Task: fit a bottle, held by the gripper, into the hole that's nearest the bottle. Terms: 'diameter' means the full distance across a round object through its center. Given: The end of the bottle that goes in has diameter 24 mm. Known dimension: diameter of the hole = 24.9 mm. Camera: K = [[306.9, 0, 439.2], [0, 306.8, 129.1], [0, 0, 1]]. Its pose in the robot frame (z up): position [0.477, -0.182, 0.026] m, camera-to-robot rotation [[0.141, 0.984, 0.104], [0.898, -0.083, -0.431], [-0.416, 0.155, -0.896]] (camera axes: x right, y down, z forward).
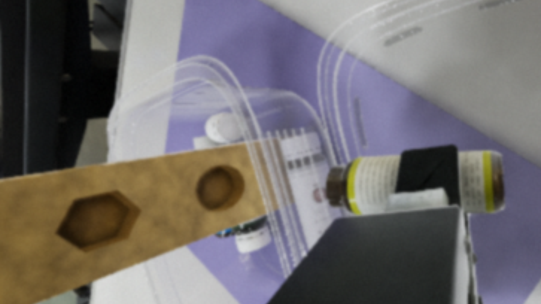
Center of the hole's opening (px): (221, 187)
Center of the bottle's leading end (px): (337, 186)
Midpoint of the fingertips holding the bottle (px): (436, 181)
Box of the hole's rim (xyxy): [195, 165, 244, 211]
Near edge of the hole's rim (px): (195, 187)
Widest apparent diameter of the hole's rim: 51 px
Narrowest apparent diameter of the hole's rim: 44 px
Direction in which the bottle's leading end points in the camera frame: [-0.98, 0.07, 0.18]
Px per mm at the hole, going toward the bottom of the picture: 1.9
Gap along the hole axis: 84.1 mm
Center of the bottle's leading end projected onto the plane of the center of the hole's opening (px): (221, 187)
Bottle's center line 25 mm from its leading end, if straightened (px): (385, 186)

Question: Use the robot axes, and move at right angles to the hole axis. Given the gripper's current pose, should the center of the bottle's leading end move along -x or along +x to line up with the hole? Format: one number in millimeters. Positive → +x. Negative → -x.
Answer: 0.4

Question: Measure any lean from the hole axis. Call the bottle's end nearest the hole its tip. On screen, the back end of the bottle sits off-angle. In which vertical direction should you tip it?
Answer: Down

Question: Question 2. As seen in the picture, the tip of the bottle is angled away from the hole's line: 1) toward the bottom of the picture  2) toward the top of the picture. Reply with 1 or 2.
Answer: 1

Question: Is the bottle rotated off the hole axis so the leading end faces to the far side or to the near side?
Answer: Near side

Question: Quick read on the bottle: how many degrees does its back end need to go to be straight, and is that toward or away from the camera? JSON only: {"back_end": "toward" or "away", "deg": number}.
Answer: {"back_end": "toward", "deg": 15.1}

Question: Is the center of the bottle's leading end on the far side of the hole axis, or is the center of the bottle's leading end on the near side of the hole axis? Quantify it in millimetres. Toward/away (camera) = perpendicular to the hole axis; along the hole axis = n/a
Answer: Near side, 0.1 mm

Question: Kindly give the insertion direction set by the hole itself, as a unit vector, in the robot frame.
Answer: [0.00, -1.00, 0.00]

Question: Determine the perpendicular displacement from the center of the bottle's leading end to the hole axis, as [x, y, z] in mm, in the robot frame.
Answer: [0.4, 0.0, 0.0]

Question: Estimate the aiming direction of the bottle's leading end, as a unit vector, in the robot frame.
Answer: [-0.05, -0.96, 0.26]
